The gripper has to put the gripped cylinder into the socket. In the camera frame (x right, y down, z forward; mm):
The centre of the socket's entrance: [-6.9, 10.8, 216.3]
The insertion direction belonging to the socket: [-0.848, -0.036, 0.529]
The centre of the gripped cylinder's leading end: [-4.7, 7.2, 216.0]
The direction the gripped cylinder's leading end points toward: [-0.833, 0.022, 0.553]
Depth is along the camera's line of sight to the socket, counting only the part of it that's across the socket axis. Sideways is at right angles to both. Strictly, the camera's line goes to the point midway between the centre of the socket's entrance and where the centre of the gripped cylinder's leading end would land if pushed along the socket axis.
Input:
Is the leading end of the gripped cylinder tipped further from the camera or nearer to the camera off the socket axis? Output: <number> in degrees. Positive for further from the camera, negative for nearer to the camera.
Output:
2
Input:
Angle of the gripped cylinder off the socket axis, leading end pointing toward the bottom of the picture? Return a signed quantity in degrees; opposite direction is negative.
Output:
3
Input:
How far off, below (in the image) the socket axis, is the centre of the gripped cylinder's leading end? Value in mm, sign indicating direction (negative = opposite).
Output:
-4
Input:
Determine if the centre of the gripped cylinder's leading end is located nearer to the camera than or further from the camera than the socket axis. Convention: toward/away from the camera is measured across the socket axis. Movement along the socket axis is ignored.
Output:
Further
